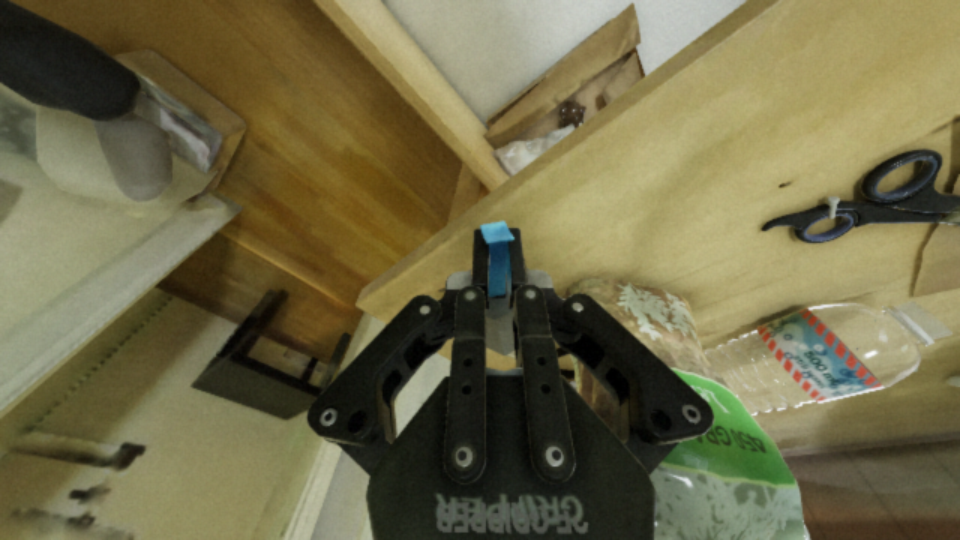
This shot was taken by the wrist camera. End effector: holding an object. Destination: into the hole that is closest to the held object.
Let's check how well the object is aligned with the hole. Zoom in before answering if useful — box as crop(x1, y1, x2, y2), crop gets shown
crop(410, 190, 560, 340)
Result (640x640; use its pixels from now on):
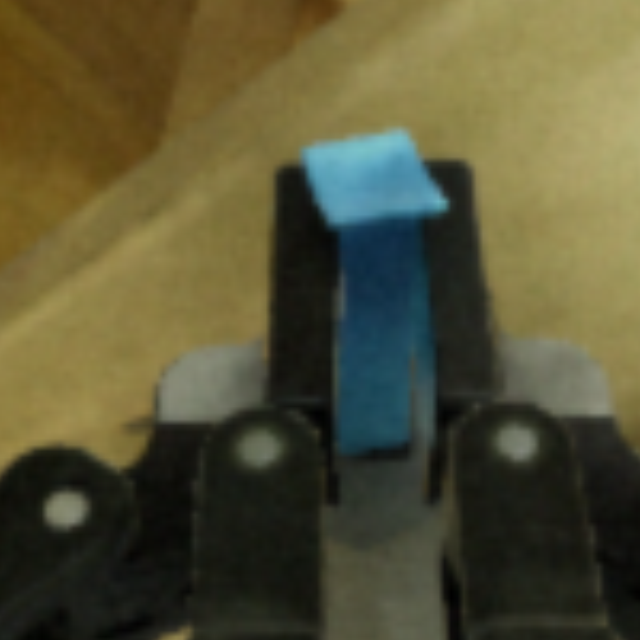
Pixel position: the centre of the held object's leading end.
(359, 430)
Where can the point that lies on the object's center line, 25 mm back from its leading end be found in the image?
(360, 328)
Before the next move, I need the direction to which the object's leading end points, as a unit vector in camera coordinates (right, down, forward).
[0.03, 0.61, 0.79]
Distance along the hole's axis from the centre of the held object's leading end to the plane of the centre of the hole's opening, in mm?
3.2 mm
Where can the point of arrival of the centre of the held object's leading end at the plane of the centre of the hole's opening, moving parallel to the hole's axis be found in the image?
(363, 444)
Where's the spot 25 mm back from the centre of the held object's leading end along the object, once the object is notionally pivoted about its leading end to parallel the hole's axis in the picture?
(328, 310)
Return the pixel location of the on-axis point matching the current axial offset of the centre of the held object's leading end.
(364, 427)
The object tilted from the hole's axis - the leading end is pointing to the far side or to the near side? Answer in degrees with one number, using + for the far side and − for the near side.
11
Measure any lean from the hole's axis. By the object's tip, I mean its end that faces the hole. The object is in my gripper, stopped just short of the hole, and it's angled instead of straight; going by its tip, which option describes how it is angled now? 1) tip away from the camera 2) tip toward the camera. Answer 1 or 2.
1
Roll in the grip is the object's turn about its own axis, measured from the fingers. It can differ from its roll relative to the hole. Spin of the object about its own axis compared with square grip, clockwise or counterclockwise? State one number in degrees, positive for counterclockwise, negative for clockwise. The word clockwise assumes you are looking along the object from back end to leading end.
12
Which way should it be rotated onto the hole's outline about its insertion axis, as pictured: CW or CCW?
CW
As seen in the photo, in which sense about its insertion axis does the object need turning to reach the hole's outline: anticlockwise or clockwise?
clockwise
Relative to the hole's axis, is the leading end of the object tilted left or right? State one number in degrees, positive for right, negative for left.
-8
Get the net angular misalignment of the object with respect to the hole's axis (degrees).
13
